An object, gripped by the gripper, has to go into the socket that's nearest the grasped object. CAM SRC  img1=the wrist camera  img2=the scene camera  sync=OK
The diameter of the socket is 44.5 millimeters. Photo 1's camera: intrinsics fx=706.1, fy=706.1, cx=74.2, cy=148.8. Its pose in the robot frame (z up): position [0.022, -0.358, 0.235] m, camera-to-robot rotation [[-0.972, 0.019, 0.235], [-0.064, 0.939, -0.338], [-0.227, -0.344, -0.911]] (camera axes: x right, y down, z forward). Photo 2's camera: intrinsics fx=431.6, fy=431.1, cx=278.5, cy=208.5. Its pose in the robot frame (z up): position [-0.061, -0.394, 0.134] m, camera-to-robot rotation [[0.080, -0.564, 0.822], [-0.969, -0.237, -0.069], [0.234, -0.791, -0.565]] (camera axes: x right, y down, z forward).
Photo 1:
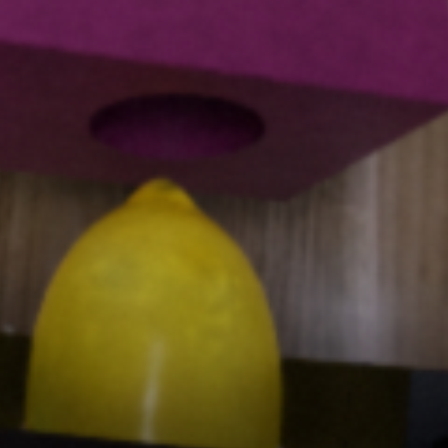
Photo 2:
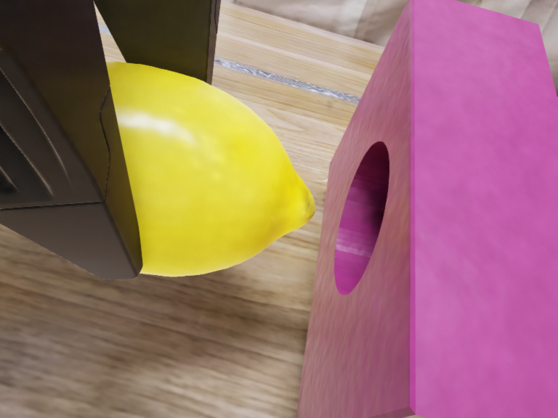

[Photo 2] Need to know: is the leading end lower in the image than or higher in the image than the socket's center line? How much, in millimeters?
lower, 1 mm
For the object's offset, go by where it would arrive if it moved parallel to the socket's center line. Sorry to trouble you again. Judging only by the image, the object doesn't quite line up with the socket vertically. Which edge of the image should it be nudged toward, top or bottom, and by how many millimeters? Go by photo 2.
Top, 1 mm
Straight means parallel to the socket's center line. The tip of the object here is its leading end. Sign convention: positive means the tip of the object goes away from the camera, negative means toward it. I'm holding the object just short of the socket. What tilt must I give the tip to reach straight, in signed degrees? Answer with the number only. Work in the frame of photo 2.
2
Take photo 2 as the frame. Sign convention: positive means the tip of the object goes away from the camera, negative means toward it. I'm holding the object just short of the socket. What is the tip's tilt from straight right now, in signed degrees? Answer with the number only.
-2
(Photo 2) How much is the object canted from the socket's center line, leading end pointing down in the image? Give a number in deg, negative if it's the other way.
0
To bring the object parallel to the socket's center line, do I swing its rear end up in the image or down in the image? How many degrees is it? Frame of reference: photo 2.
0°
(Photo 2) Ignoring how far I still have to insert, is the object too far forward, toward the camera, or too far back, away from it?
It's too far back.
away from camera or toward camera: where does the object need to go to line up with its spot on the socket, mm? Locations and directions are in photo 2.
toward camera, 5 mm
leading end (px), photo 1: (161, 178)
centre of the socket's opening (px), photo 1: (175, 130)
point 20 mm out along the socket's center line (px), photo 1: (173, 206)
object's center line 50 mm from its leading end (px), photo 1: (151, 385)
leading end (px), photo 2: (315, 211)
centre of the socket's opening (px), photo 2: (358, 217)
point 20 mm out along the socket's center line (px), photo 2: (290, 200)
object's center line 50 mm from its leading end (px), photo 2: (147, 171)
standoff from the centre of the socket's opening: 12 mm
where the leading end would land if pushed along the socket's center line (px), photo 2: (353, 220)
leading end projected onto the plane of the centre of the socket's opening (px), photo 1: (162, 135)
